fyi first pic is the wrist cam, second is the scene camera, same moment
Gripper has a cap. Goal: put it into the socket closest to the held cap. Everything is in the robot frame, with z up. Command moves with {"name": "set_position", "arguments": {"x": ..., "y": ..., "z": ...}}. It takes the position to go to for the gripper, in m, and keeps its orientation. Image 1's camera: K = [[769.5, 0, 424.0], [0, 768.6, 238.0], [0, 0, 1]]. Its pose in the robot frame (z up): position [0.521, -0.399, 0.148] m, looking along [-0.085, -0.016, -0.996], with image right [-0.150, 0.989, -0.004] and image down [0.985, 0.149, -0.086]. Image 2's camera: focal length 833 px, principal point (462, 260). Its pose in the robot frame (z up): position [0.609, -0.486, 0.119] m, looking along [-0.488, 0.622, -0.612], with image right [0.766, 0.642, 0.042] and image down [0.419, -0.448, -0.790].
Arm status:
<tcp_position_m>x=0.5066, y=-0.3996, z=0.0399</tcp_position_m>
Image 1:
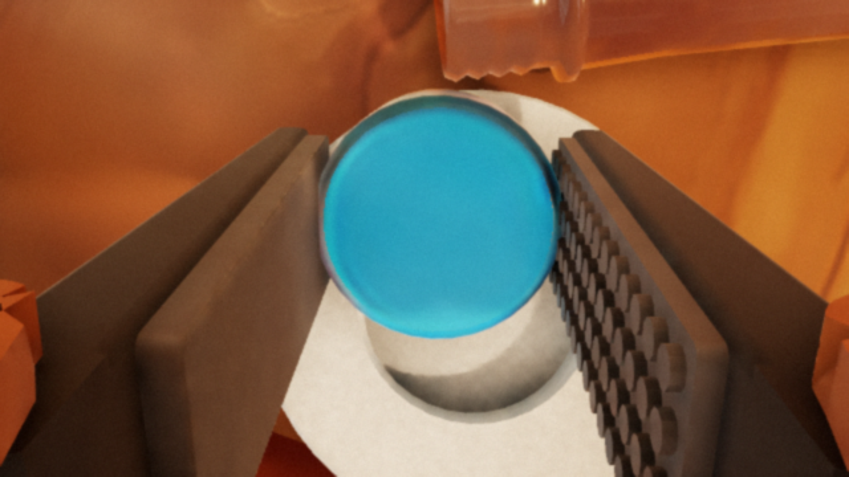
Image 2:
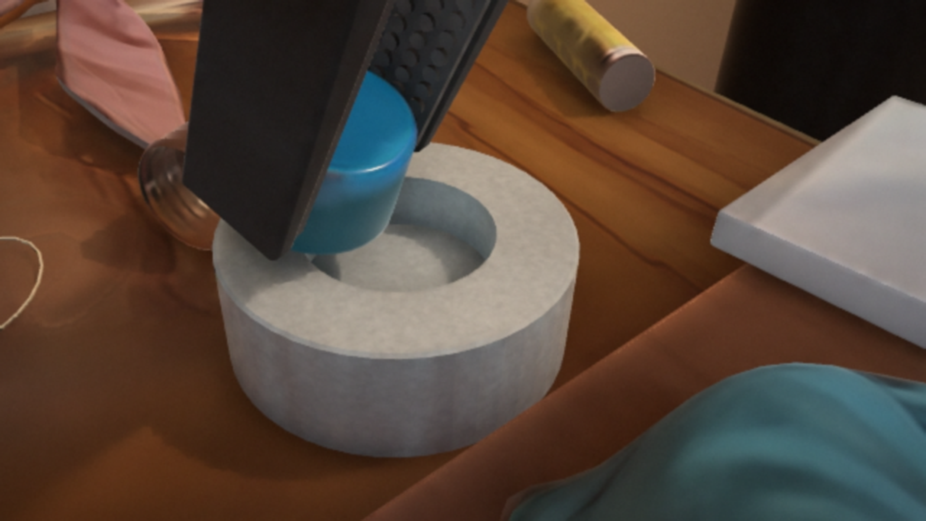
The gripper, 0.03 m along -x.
{"name": "set_position", "arguments": {"x": 0.4766, "y": -0.3996, "z": 0.0399}}
